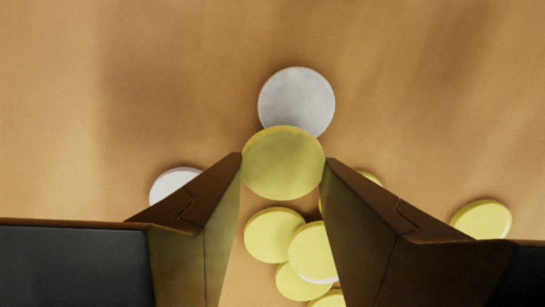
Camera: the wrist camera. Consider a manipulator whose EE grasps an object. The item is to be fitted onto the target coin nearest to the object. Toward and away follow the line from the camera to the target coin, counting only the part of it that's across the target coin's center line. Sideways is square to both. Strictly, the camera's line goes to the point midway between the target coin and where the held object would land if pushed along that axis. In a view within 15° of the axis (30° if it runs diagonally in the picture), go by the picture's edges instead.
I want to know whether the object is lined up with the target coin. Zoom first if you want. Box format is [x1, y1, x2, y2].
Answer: [140, 20, 380, 260]
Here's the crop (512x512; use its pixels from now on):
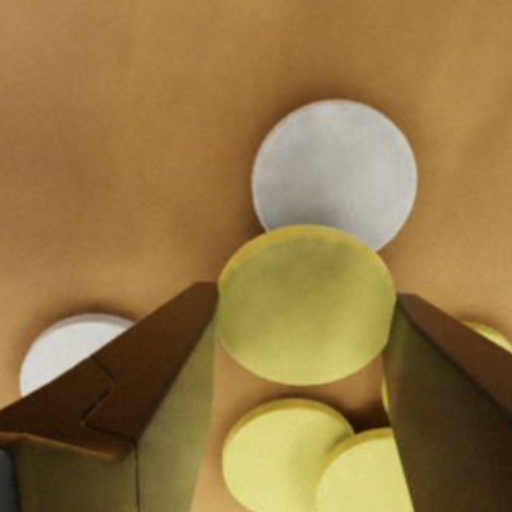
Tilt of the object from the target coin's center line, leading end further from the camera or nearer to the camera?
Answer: nearer
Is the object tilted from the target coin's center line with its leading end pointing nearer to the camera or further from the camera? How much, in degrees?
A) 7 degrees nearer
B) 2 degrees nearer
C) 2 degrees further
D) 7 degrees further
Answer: A
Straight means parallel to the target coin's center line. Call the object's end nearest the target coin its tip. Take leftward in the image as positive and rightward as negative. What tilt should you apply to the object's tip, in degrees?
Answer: 7°
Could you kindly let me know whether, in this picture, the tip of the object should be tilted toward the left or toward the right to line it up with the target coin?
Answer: The tip should be tilted toward the left.
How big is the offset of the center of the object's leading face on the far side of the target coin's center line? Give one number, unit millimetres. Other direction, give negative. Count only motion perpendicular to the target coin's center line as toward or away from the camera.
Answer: 11
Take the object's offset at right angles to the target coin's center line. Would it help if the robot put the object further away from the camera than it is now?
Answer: No
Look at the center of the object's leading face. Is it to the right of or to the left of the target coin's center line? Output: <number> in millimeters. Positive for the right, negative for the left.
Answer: -11
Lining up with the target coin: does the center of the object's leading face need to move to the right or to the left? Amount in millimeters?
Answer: 11 mm right
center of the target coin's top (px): [335, 187]
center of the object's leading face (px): [304, 303]
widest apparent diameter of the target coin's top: 168 px
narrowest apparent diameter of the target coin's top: 158 px
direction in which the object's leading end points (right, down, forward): [-0.01, -0.53, 0.85]
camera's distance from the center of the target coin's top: 11.7 cm
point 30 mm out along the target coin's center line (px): [370, 250]
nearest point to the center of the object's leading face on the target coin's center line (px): [349, 213]
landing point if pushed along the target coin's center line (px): [296, 268]
